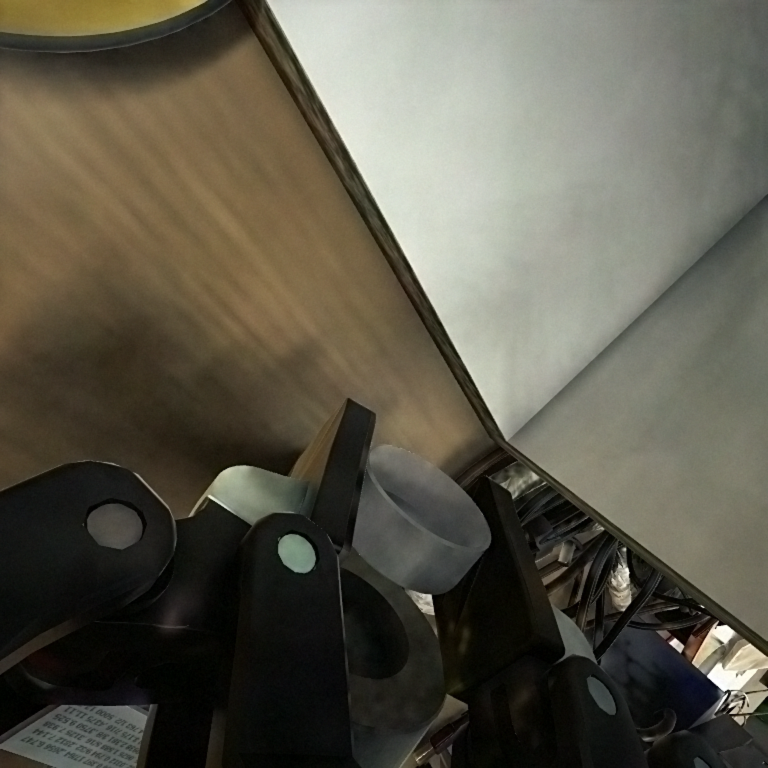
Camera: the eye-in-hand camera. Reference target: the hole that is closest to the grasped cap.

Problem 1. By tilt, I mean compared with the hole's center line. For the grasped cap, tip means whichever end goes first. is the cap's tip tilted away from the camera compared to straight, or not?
yes

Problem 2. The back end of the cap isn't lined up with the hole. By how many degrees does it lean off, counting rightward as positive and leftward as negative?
+4°

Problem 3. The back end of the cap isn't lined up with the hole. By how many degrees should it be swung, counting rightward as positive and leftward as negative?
-4°

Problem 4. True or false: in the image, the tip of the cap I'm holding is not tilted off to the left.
False
